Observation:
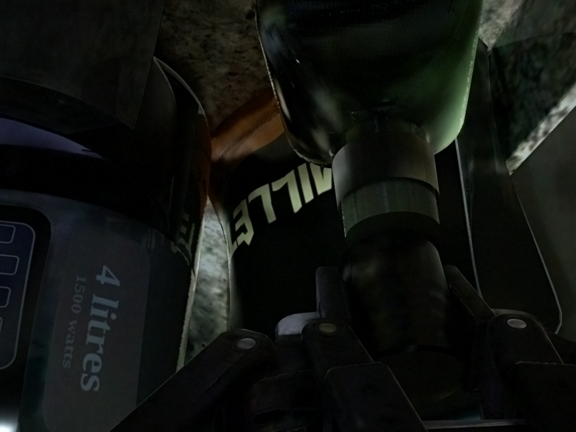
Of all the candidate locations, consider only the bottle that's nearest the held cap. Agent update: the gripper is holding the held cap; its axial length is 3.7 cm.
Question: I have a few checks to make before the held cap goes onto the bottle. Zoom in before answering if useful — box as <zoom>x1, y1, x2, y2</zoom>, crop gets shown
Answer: <zoom>240, 130, 540, 430</zoom>
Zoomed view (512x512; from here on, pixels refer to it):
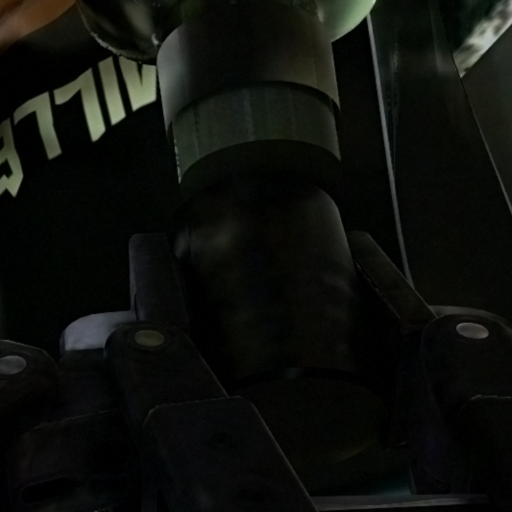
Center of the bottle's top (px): [260, 181]
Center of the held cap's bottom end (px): [251, 233]
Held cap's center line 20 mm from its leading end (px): [269, 329]
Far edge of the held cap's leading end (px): [260, 284]
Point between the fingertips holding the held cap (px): [246, 280]
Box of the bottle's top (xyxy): [179, 139, 341, 217]
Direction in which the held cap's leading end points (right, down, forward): [-0.01, -0.71, 0.71]
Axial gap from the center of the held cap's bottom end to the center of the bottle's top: 5.4 mm
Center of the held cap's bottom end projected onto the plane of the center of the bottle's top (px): [248, 206]

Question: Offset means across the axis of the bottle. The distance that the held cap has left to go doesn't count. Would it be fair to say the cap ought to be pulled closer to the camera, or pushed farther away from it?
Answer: pulled

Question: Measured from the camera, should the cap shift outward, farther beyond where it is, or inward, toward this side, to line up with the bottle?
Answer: Inward

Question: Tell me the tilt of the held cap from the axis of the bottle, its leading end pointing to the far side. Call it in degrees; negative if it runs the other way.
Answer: 14

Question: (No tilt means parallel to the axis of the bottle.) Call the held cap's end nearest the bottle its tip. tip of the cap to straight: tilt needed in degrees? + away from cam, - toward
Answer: -14°
